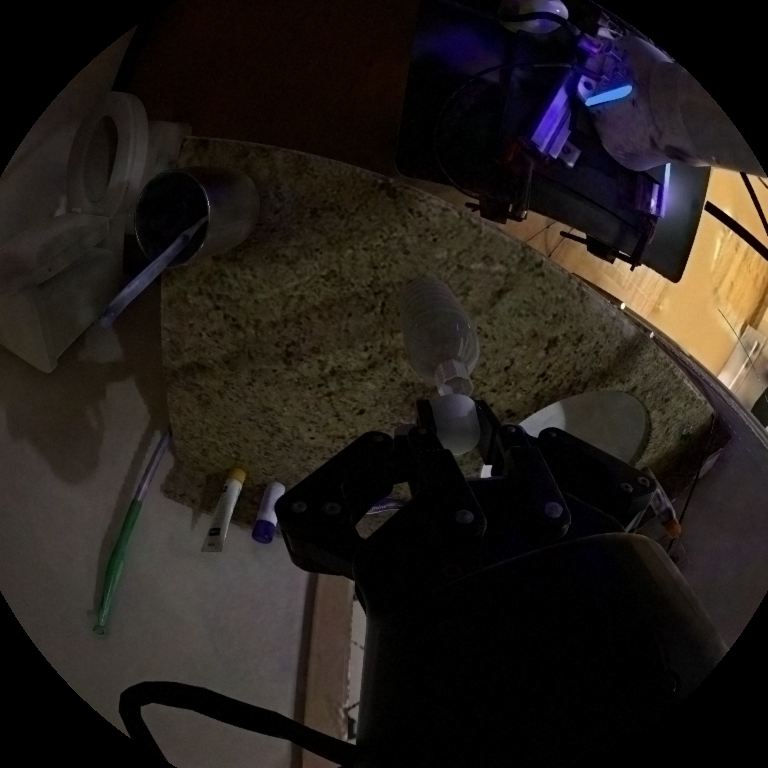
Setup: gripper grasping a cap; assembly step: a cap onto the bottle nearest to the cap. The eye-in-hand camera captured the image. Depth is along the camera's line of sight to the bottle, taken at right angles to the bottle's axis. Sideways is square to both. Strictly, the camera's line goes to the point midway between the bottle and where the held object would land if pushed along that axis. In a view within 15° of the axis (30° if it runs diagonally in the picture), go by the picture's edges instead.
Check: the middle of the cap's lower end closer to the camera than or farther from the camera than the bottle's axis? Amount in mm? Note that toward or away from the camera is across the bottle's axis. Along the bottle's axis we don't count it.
Closer, 3.8 mm

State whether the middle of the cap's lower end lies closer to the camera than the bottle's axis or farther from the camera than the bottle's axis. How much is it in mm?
Closer, 3.8 mm

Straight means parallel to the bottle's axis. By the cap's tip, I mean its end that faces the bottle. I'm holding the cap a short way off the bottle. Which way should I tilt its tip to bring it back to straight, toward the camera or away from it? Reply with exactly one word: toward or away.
away

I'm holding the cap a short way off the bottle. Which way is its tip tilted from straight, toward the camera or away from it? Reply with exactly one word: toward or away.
toward

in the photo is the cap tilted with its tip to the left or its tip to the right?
right

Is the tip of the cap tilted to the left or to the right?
The tip is tilted to the right.
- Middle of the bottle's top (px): (456, 389)
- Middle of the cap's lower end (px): (451, 410)
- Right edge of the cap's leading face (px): (475, 404)
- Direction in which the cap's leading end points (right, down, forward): [0.02, -0.70, 0.71]
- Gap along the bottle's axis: 21.5 mm
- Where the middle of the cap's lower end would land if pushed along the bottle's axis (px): (445, 388)
